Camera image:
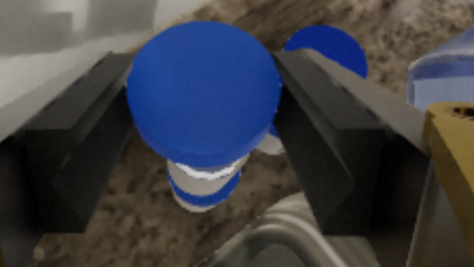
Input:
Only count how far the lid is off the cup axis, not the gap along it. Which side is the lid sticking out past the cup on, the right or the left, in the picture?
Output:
left
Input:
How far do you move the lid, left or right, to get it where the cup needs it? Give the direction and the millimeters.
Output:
5.5 mm right
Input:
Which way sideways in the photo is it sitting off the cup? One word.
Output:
left
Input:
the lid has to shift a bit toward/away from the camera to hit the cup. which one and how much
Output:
away, 13.1 mm
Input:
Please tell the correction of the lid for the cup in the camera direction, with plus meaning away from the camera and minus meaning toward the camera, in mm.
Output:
+13.1 mm
